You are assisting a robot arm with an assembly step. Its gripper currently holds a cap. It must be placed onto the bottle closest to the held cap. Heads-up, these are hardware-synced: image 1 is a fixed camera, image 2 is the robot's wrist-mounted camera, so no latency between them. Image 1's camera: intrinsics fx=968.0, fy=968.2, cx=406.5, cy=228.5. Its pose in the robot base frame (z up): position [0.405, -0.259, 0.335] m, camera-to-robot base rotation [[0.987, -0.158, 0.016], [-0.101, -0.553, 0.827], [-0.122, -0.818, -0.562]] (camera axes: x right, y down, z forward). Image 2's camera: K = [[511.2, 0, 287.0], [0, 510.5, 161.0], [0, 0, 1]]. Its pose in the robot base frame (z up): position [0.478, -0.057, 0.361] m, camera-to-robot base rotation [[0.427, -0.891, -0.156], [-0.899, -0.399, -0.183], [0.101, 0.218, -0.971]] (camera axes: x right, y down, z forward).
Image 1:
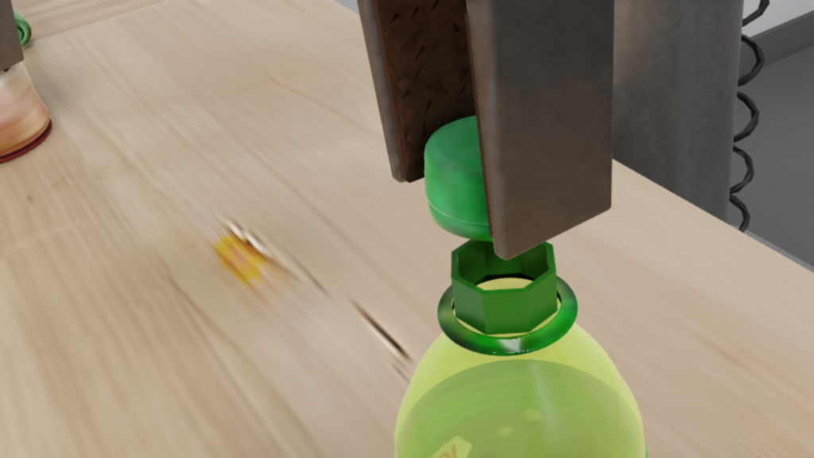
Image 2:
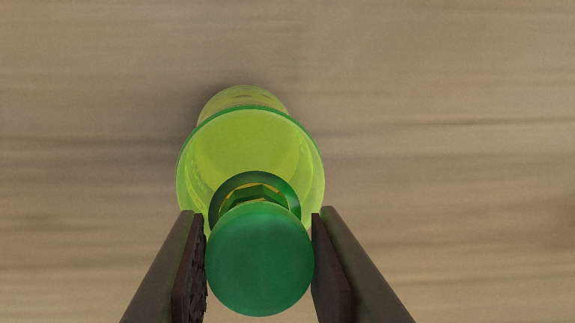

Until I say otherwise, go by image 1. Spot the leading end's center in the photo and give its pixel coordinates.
[496, 204]

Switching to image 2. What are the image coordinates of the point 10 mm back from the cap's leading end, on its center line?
[259, 260]

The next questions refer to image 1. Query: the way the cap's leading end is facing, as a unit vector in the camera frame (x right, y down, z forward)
[0.06, 0.85, 0.52]

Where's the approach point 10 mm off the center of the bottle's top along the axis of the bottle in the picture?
[499, 223]

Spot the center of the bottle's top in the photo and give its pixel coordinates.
[502, 260]

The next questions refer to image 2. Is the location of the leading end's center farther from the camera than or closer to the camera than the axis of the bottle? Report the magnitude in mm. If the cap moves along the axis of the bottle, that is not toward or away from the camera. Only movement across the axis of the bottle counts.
0.4 mm farther

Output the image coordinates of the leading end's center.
[258, 249]

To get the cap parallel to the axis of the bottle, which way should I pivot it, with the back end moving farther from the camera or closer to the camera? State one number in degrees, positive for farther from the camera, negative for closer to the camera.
+4.3

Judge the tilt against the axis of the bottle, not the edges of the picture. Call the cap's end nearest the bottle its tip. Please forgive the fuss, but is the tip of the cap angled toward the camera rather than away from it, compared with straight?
No

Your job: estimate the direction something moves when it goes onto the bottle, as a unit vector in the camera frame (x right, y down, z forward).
[-0.10, -0.22, 0.97]

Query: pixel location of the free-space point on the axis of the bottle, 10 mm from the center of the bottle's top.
[258, 241]

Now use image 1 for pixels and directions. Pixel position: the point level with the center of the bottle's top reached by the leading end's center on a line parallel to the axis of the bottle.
[500, 261]

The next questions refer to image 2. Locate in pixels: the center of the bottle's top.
[256, 229]

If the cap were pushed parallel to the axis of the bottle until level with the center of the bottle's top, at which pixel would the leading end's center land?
[256, 231]

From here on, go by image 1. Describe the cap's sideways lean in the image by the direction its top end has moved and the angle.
Right, 3.2°

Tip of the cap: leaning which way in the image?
Left
